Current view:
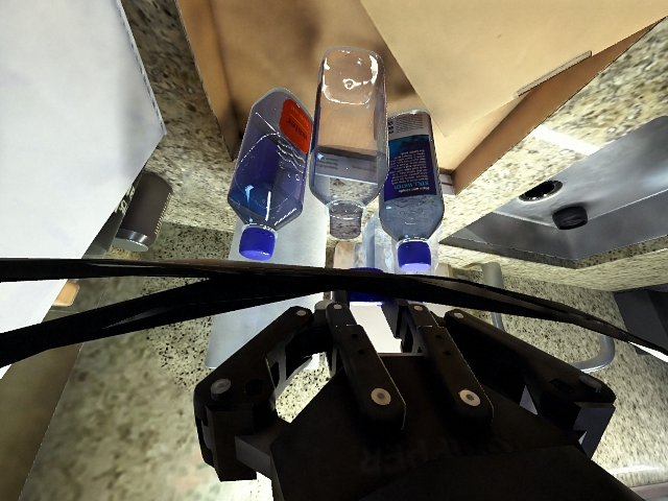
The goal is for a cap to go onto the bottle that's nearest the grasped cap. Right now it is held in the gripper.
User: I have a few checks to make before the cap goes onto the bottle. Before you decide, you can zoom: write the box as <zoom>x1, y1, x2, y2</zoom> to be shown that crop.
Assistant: <zoom>300, 190, 420, 310</zoom>
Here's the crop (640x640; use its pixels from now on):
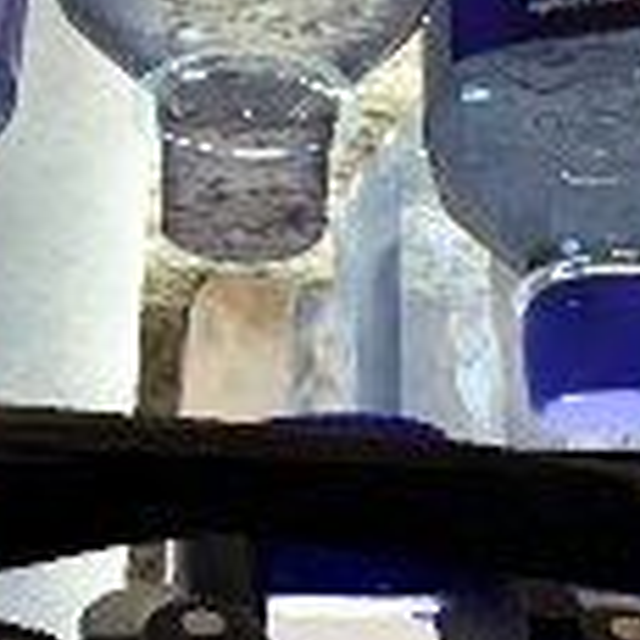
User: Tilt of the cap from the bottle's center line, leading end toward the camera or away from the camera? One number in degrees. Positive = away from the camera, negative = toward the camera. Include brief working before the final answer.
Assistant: If it were straight, the cap would be seen about 73° from end-on
It's seen about 78° from end-on
Its back end leans 78 - 73 = 5° away from the camera, so its leading end points toward the camera
Final answer: -5
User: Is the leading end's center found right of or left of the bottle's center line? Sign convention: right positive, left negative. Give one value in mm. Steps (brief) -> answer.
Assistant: Leading end at (337, 436), bottle at (242, 230)
Gap along the axis ≈ 29.3 mm
Pushed straight on, it lands at (337, 235)
Its miss has a component of 94.4 px right
Scale that way ≈ 7.19 px/mm
Offset = 94.4 / 7.19 = 13.1 mm
Final answer: +13.1
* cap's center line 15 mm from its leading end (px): (339, 552)
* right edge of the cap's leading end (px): (450, 436)
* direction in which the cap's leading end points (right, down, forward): [0.02, -0.96, 0.29]
